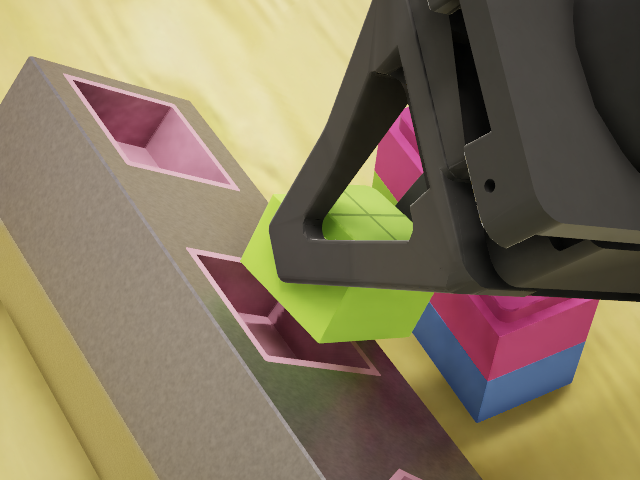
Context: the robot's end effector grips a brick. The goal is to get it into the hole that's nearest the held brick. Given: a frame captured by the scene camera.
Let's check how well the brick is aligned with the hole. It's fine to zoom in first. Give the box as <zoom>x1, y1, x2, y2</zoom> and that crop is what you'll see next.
<zoom>130, 110, 500, 480</zoom>
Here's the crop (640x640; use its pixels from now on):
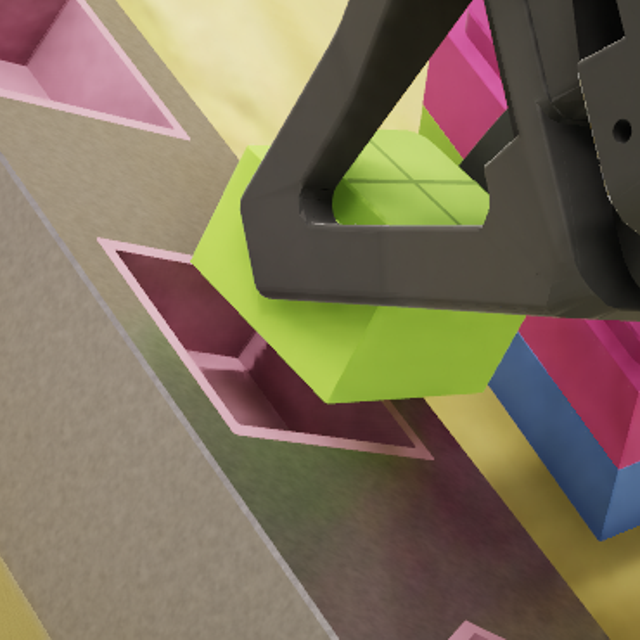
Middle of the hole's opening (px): [266, 349]
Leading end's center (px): [337, 326]
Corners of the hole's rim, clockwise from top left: [114, 249], [291, 283], [417, 448], [238, 424]
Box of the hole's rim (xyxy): [114, 249, 417, 448]
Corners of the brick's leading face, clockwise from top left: [188, 260], [347, 257], [484, 392], [326, 403]
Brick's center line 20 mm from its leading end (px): [400, 208]
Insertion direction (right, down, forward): [-0.54, 0.76, 0.36]
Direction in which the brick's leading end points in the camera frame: [-0.42, 0.81, 0.40]
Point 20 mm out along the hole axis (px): [346, 237]
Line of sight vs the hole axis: 66°
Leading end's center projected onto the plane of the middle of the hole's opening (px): [313, 359]

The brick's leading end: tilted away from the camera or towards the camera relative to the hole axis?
Away

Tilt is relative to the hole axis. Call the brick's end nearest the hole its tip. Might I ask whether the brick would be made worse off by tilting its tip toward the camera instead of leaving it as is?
No

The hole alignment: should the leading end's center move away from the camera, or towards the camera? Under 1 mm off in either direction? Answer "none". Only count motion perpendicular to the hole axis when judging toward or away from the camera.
Towards

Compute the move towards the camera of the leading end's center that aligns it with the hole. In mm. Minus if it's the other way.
7

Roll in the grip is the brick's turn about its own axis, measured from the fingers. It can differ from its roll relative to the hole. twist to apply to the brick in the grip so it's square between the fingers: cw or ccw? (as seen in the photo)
cw

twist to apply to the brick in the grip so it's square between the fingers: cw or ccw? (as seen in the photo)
cw

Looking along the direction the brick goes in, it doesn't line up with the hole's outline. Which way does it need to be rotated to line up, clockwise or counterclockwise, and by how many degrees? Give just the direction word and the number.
clockwise 5

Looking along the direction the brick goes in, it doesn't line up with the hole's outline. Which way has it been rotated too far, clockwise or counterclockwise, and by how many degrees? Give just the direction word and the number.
counterclockwise 5

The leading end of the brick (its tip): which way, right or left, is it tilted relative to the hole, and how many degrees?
Right, 7°

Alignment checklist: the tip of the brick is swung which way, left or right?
right
